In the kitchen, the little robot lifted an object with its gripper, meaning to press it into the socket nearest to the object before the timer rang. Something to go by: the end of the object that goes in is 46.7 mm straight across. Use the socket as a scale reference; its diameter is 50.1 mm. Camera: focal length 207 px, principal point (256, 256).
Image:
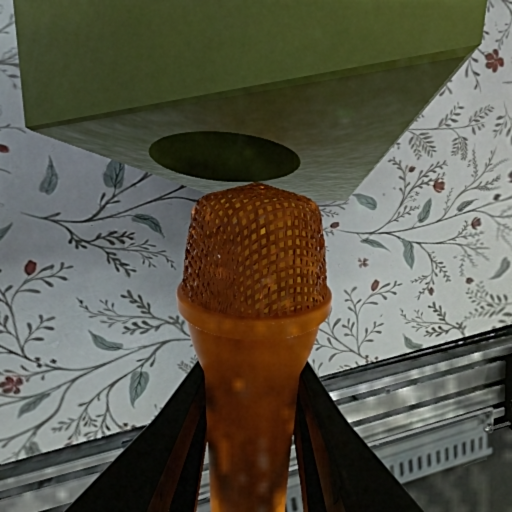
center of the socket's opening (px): (228, 165)
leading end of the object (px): (257, 181)
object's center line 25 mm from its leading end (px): (255, 261)
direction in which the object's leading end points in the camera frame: [0.03, -0.97, -0.22]
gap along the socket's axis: 7.9 mm
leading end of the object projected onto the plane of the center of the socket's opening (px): (258, 154)
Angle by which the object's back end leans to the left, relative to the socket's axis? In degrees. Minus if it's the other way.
0
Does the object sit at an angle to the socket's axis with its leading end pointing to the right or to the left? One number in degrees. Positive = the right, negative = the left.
0
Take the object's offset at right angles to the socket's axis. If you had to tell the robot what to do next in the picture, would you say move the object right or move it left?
I'd say move it left.
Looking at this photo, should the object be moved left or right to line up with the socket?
It should be moved left.
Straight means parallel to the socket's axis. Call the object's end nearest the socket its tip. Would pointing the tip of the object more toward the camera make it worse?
Yes
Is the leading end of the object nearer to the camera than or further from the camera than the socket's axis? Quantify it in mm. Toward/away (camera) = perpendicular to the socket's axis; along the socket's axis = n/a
nearer, 11.8 mm
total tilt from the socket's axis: 6 degrees
